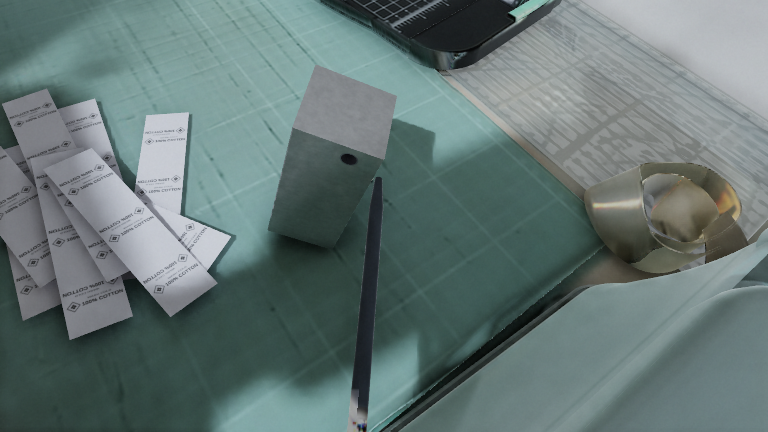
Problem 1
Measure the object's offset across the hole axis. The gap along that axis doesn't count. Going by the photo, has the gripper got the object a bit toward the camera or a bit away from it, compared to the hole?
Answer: A bit toward the camera, 3.6 mm.
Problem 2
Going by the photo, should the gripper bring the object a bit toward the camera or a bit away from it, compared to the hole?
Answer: A bit away from the camera, 3.6 mm.
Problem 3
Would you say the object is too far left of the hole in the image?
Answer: No
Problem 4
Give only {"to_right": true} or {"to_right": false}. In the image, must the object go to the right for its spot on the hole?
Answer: {"to_right": false}
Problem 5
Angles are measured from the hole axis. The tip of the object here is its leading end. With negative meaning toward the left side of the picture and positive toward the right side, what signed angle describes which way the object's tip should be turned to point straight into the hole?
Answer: +5.5°
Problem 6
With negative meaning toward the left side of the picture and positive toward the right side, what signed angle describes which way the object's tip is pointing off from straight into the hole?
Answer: -5.5°
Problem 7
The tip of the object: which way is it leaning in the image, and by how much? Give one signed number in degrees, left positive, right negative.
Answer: 5.5°
